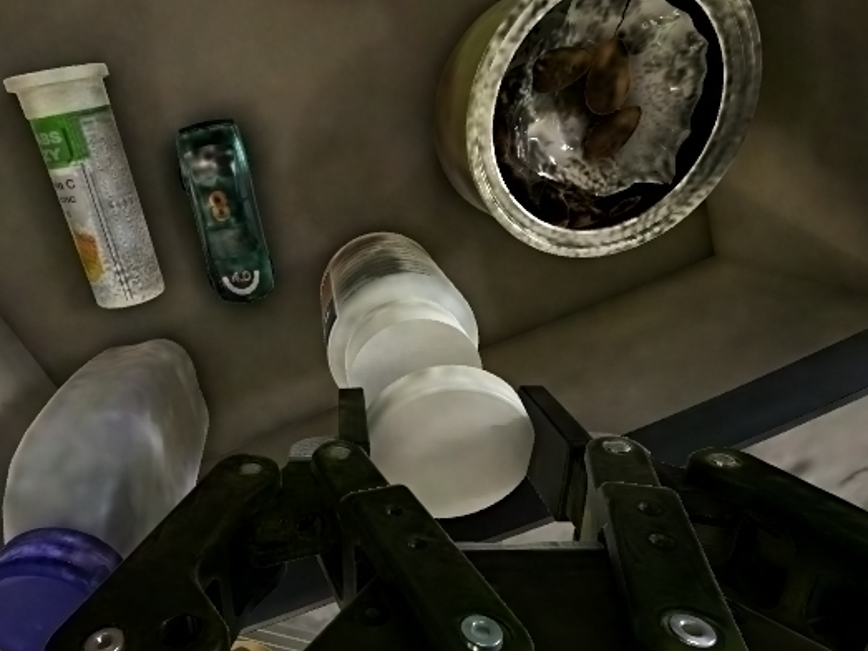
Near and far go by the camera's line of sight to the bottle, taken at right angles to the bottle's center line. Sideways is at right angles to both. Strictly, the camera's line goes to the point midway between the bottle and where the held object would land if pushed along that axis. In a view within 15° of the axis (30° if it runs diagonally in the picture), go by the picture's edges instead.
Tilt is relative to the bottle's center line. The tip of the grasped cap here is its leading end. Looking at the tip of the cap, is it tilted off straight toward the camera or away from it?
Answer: Toward
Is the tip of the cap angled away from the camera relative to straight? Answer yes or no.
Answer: no
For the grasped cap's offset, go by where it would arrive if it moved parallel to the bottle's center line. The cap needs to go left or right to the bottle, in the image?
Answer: Left
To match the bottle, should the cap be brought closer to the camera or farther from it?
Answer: Closer
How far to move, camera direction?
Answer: 9.1 mm toward the camera.
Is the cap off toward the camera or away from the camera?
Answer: away from the camera
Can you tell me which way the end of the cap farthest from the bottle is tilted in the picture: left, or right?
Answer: Left
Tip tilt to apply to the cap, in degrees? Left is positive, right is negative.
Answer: +4°
